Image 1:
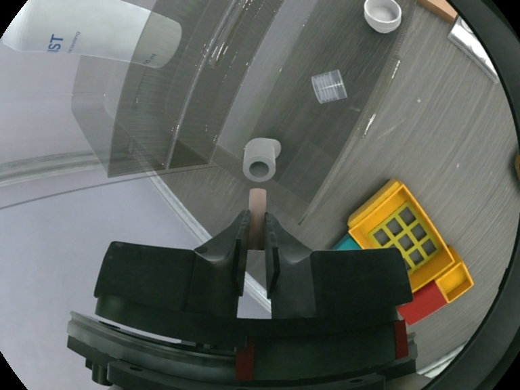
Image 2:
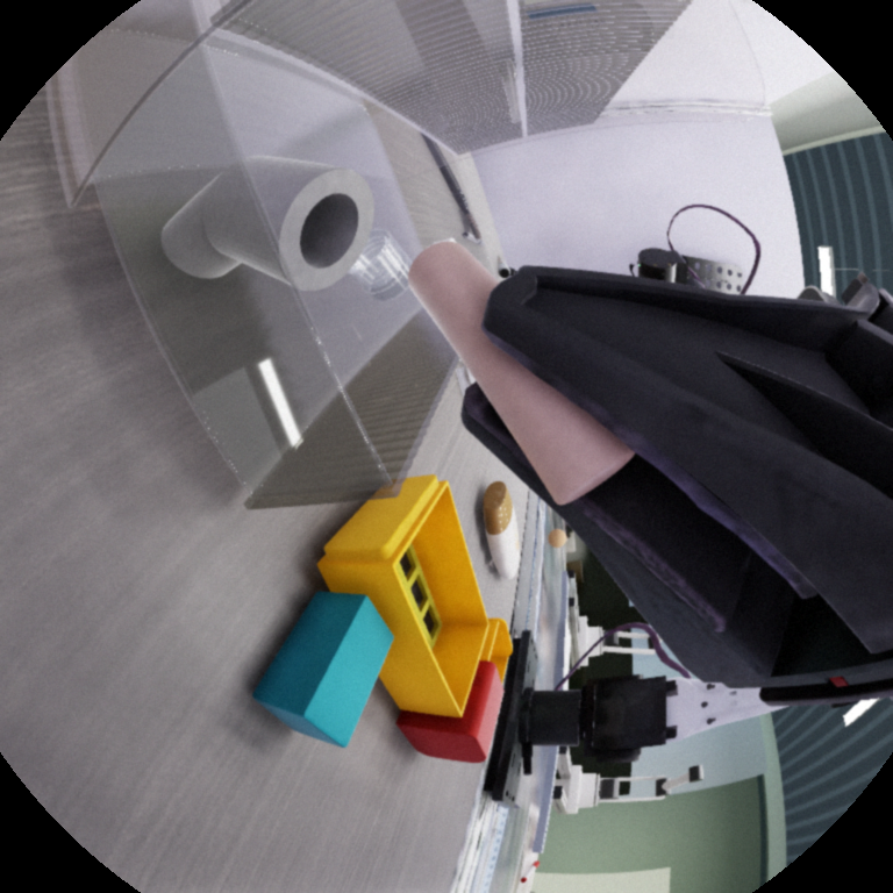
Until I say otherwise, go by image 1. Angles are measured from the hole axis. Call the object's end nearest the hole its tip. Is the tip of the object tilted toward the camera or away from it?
toward
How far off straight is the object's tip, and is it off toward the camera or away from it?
30°, toward the camera
